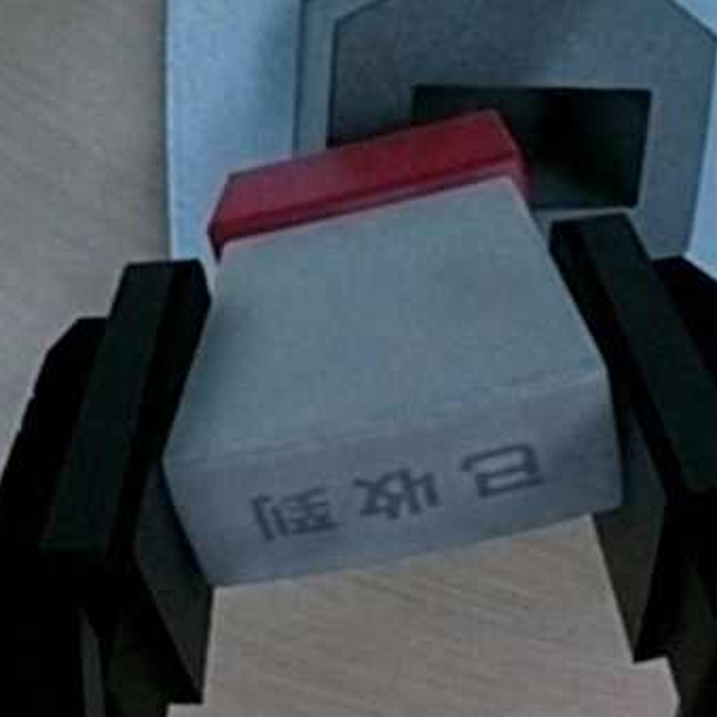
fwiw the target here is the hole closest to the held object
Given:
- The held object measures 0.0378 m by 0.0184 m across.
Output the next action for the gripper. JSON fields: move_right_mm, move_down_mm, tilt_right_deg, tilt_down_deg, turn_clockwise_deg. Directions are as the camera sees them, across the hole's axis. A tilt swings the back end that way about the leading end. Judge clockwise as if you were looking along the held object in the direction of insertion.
{"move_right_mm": 25.2, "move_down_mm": -4.6, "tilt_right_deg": 11, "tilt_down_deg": -1, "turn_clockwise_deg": 18}
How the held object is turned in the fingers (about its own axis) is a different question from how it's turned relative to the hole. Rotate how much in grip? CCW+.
-8°
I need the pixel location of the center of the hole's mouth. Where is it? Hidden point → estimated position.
(533, 150)
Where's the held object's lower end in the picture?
(375, 202)
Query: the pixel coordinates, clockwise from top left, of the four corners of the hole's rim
(413, 84), (652, 88), (637, 207), (402, 213)
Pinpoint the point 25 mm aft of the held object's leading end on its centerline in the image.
(381, 278)
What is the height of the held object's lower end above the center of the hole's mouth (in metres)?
0.0051
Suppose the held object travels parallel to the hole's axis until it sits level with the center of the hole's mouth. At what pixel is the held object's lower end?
(367, 191)
